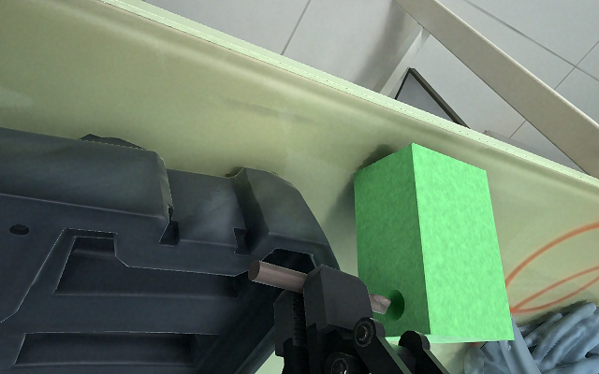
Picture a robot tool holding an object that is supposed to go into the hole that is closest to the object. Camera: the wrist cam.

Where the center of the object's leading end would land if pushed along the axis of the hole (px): (399, 307)
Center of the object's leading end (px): (388, 306)
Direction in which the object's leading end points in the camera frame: [0.77, 0.33, 0.55]
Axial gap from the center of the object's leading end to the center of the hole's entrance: 5.1 mm
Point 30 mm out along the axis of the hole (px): (323, 297)
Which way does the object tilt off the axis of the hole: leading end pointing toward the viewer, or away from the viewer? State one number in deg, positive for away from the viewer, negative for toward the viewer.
4
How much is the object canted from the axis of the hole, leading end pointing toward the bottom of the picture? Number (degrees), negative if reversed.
6
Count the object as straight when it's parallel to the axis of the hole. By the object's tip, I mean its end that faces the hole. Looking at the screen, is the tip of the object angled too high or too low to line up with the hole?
Too low
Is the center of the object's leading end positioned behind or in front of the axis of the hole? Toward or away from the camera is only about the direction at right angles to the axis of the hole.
In front
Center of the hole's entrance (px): (393, 305)
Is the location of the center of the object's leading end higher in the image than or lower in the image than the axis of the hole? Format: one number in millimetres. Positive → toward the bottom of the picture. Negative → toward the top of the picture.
0.5
